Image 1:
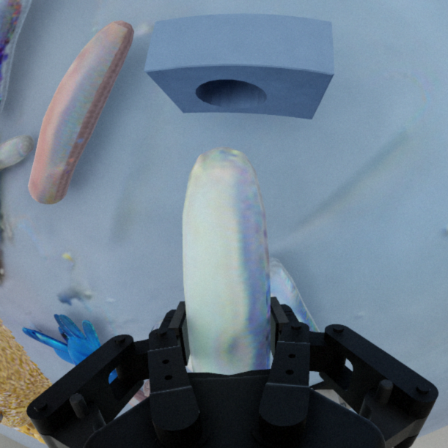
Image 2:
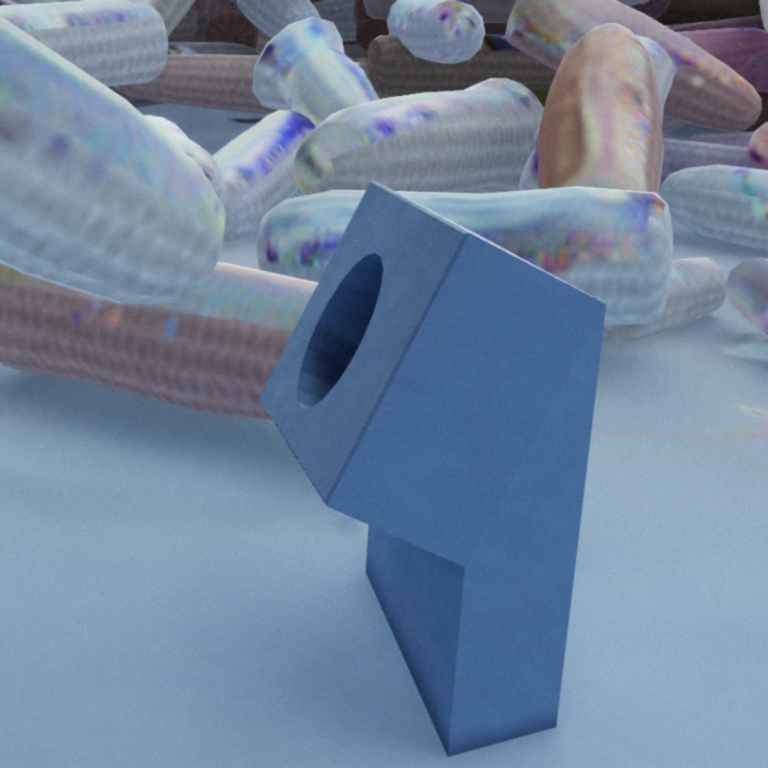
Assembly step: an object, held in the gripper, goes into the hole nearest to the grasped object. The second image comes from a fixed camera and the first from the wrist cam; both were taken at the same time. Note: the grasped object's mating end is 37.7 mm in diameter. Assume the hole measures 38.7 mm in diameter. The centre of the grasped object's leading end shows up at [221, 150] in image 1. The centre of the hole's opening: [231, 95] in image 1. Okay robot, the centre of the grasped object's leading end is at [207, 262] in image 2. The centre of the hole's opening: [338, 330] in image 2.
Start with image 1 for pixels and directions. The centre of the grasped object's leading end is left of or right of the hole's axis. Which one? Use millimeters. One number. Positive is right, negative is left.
-2.2
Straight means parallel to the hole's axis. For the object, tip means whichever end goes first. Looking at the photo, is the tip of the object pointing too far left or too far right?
It's pointing too far left.
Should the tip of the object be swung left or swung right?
It should be swung right.
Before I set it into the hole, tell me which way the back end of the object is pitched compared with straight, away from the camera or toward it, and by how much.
Toward the camera by 6°
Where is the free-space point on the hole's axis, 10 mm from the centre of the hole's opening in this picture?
[229, 110]
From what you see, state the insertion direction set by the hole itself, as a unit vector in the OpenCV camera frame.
[0.08, -0.96, -0.26]
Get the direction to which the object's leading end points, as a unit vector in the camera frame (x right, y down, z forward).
[-0.05, -0.99, -0.16]
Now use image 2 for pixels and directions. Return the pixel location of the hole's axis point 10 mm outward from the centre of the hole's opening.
[300, 311]
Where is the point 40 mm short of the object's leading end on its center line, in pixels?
[51, 172]
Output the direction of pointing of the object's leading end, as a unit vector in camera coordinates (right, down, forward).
[0.77, 0.44, 0.45]
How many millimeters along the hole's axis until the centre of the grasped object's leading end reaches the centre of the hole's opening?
33.6 mm
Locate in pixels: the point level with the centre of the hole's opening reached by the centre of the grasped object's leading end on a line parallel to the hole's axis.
[338, 325]
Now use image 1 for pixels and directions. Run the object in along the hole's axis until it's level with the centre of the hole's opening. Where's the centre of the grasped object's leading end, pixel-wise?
[227, 94]
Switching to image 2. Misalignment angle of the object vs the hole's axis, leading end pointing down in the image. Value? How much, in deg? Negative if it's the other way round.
4
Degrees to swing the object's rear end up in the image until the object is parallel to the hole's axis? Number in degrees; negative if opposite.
-4
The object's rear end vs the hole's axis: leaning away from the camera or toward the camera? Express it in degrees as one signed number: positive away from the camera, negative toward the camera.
-9
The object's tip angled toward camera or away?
away
